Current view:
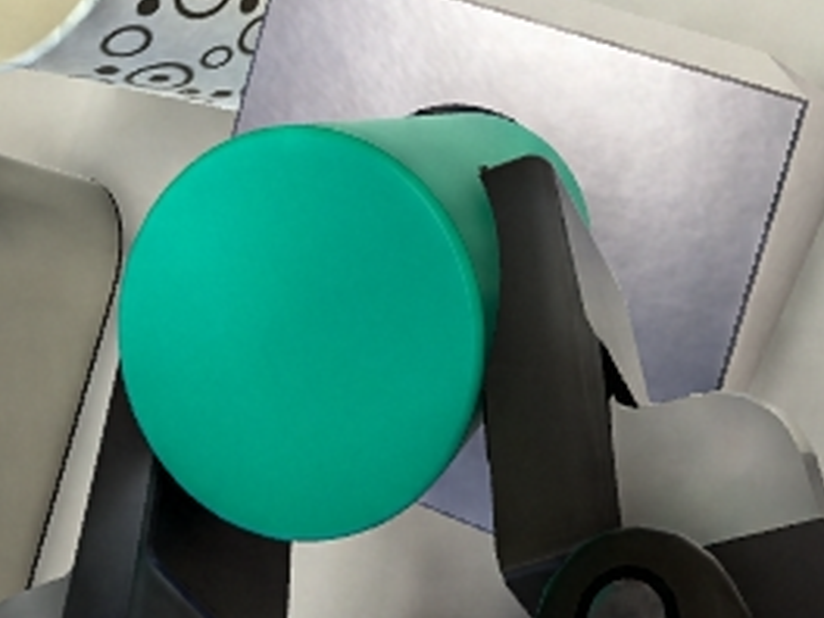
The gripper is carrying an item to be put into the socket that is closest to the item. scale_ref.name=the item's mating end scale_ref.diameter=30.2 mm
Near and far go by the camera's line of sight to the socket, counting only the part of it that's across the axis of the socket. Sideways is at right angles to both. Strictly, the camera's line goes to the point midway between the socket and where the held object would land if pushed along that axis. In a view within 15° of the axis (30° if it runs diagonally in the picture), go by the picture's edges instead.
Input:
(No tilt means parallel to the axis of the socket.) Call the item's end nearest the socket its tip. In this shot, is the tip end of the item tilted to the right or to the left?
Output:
It's tilted to the right.

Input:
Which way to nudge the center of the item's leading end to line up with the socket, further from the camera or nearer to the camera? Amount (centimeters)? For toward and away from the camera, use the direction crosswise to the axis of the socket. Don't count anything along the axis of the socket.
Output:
Further, 0.5 cm

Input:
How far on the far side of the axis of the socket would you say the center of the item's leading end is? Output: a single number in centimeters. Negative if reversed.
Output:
-0.5

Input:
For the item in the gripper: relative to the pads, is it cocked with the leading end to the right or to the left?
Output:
Right

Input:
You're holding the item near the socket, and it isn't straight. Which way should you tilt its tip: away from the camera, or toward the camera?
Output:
toward

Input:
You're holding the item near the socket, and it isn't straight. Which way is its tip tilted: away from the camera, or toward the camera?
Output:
away
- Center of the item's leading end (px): (472, 234)
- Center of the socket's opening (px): (458, 218)
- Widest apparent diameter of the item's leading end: 248 px
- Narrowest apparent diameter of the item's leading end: 230 px
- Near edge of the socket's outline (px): (518, 122)
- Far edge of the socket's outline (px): (401, 311)
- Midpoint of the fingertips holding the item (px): (386, 285)
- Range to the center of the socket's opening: 16.8 cm
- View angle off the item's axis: 15 degrees
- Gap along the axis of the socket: 1.9 cm
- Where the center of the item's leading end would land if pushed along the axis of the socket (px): (492, 199)
